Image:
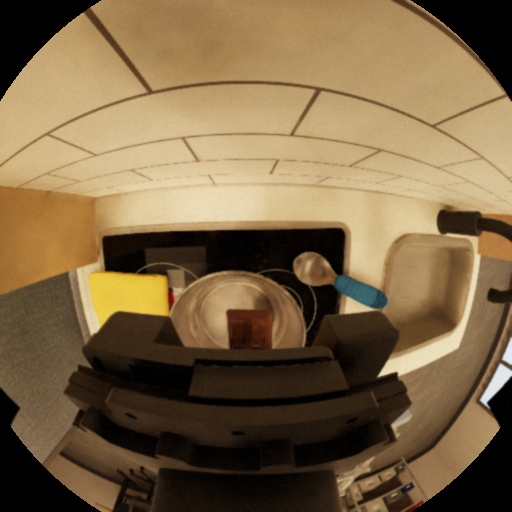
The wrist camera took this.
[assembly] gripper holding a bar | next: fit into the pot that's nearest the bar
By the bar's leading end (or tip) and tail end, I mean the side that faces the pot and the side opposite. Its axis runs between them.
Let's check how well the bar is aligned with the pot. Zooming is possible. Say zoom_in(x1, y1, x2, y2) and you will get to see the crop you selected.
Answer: zoom_in(130, 160, 420, 450)
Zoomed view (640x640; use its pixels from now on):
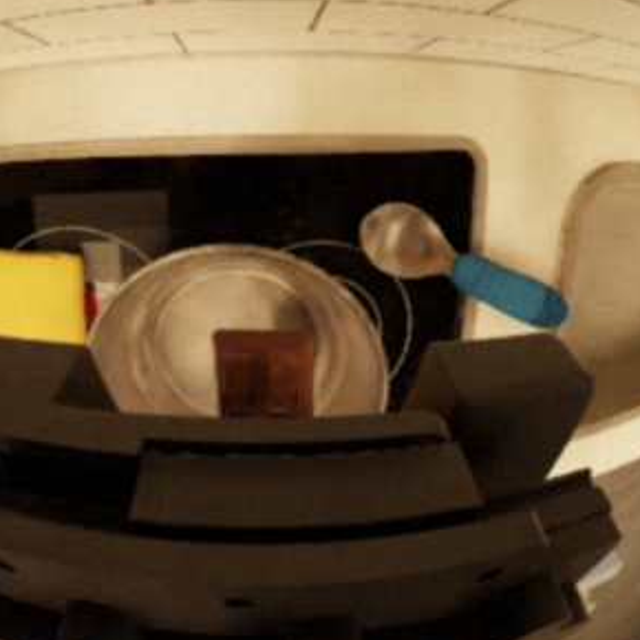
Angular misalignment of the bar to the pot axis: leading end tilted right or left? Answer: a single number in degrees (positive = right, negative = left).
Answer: 7.4
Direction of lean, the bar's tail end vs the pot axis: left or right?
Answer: left
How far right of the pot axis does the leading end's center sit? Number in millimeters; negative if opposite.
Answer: 11.3
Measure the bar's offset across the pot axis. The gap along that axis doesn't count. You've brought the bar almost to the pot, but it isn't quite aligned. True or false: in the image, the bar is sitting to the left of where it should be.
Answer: False
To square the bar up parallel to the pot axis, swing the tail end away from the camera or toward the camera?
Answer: away
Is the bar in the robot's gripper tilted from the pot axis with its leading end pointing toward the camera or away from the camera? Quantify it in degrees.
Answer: 3.9° away
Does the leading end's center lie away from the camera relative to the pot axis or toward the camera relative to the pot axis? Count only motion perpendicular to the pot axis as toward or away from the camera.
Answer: away
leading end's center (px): [265, 419]
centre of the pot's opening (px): [234, 402]
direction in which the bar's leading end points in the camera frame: [0.07, -0.08, 0.99]
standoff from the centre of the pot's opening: 7.9 mm
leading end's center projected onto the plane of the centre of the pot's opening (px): [264, 408]
